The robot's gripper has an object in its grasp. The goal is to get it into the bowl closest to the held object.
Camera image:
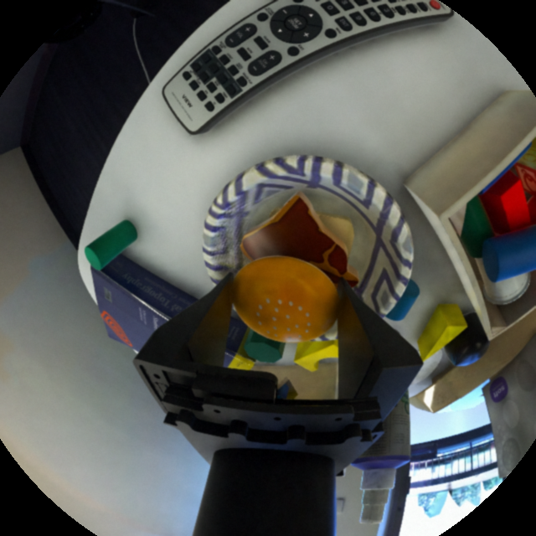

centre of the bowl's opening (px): (301, 274)
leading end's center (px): (285, 298)
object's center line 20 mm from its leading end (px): (279, 320)
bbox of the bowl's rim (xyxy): [210, 173, 401, 336]
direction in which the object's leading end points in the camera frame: [0.24, -0.59, 0.77]
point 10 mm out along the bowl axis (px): (299, 283)
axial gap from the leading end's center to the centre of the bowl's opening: 9.6 mm
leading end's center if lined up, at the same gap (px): (299, 283)
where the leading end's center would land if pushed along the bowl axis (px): (288, 289)
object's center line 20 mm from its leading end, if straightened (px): (278, 320)
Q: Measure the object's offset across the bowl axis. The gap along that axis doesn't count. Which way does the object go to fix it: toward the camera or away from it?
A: Toward the camera, 16.3 mm.
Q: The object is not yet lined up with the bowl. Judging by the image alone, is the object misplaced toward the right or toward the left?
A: Toward the left
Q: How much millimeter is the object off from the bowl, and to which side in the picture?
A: 6.3 mm to the left
